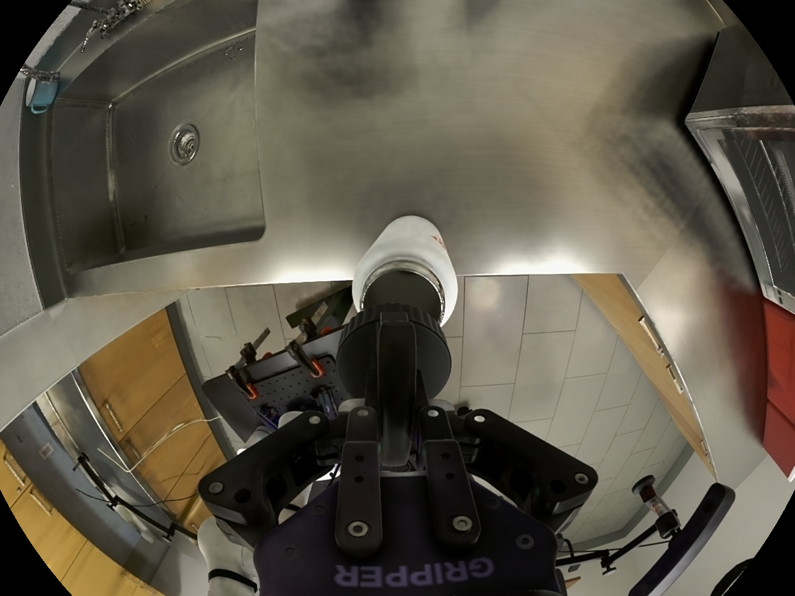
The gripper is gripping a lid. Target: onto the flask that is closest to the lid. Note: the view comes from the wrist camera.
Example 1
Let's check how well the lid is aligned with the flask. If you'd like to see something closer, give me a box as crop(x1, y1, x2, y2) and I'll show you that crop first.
crop(290, 190, 580, 480)
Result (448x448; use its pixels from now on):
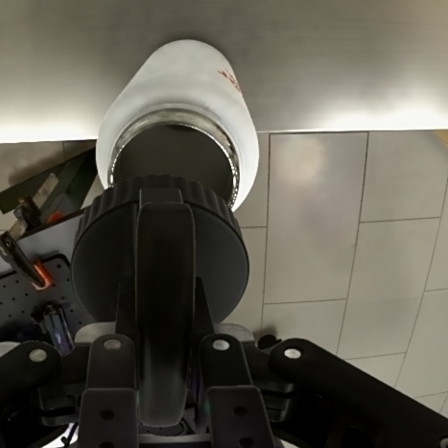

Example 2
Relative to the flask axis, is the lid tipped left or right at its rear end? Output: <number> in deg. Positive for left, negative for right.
-5

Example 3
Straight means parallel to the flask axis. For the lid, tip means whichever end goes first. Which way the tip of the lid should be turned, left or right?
It should be turned to the right.

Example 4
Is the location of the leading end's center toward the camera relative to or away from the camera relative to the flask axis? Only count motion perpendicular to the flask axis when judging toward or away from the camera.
Away

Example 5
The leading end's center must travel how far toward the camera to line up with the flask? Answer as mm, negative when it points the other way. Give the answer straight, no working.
14.4
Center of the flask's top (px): (172, 183)
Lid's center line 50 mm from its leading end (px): (159, 328)
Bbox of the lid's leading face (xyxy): [75, 172, 240, 312]
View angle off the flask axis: 23°
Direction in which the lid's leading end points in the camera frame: [-0.02, -0.38, 0.93]
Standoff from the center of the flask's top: 36.6 mm
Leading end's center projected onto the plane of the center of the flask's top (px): (165, 209)
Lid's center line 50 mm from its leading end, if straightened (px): (144, 326)
